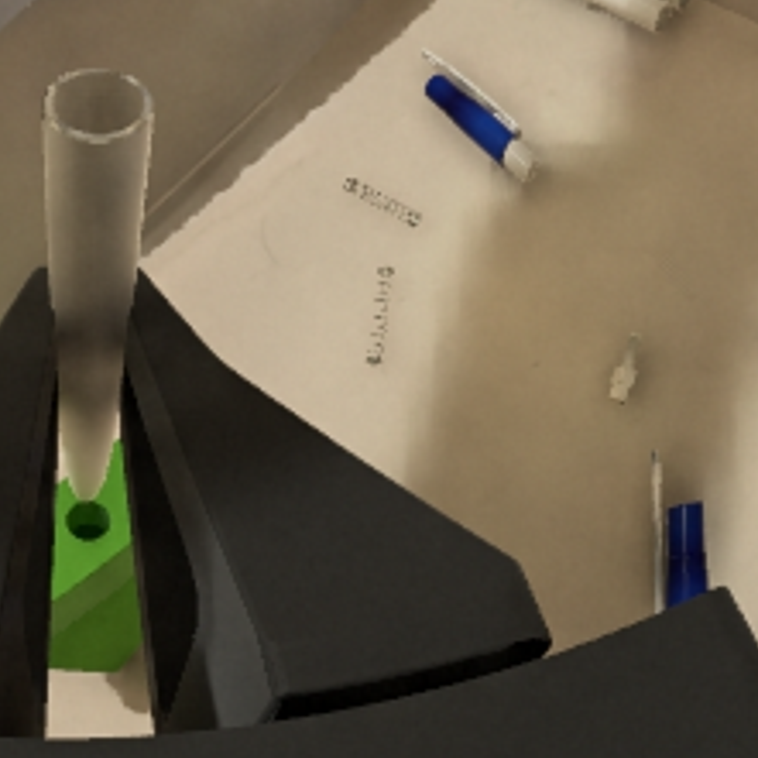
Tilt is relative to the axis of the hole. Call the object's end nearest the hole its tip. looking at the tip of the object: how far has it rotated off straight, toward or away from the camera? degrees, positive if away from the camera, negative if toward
+3°

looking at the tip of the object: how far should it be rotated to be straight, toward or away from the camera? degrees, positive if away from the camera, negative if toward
-3°

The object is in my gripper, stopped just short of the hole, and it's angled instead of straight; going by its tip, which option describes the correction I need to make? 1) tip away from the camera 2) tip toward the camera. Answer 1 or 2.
2

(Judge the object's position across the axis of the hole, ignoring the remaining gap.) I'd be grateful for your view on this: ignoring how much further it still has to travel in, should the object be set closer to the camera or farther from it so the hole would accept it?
closer

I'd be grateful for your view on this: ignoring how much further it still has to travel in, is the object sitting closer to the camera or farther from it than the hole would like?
farther
